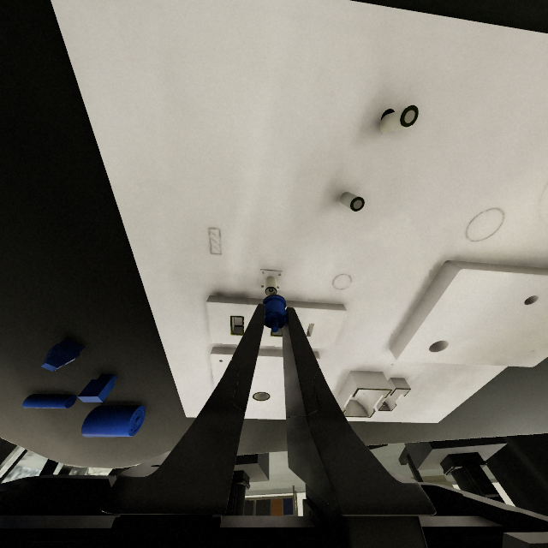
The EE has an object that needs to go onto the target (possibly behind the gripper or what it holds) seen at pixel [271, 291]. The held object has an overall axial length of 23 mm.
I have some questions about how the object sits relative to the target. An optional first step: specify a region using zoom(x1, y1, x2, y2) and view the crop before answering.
zoom(230, 250, 330, 350)
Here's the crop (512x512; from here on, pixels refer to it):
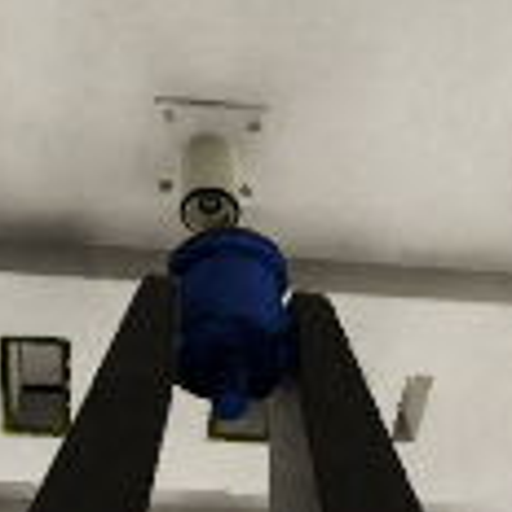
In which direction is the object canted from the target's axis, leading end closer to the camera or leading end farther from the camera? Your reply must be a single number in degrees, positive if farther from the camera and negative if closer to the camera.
0
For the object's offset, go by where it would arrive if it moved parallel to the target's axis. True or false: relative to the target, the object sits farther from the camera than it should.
False
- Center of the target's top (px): (209, 213)
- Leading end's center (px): (226, 270)
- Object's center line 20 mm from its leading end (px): (230, 392)
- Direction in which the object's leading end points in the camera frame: [-0.02, -0.51, 0.86]
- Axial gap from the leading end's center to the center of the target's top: 0.016 m
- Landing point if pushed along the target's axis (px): (224, 194)
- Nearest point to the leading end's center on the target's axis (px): (210, 290)
